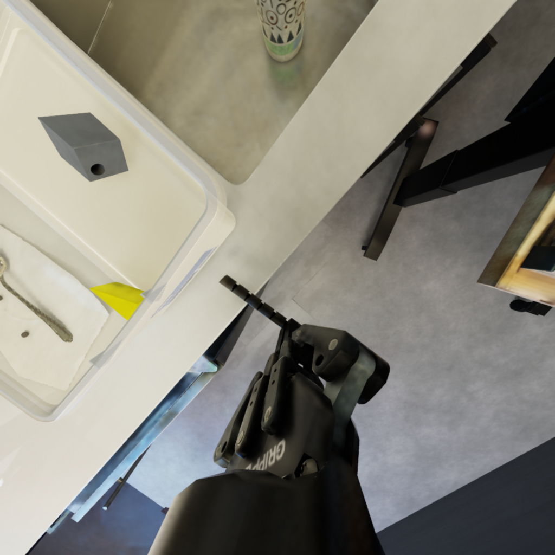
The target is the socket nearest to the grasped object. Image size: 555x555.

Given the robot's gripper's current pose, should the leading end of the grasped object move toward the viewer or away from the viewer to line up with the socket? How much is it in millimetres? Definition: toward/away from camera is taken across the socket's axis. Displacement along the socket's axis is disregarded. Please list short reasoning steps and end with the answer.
Leading end at (222, 277), socket at (98, 169)
Gap along the axis ≈ 148.0 mm
Pushed straight in, it lands at (98, 169)
Its miss has a component of 0.5 px toward the viewer
Scale that way ≈ 1.14 px/mm
Offset = 0.5 / 1.14 = 0.4 mm
Final answer: away, 0.4 mm
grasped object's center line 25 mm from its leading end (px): (242, 293)
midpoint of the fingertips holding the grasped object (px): (293, 328)
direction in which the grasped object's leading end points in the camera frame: [-0.80, -0.60, -0.07]
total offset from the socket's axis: 0.5 mm
